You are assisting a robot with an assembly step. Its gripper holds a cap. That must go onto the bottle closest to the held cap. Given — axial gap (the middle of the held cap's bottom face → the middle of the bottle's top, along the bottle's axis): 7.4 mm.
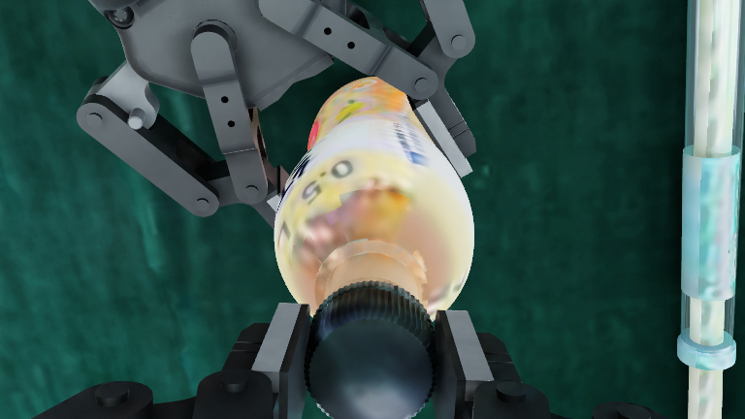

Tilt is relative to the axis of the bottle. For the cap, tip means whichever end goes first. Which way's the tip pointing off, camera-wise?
Away from the camera.
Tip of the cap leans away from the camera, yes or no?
Yes
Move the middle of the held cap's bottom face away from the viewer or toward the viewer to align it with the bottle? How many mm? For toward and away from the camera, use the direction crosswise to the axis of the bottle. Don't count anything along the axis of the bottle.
Toward, 0.3 mm
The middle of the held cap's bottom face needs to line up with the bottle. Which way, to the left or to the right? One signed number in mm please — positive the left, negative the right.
0.3
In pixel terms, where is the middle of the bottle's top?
(371, 322)
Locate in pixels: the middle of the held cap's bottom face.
(371, 338)
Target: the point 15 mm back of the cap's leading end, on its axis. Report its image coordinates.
(370, 370)
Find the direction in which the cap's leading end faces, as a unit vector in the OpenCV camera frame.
[0.01, -0.28, 0.96]
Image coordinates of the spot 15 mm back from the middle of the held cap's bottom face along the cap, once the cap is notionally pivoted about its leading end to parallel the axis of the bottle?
(370, 374)
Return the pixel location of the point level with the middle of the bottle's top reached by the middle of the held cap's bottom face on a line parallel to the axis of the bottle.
(372, 323)
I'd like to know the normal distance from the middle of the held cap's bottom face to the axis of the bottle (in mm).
0.4 mm
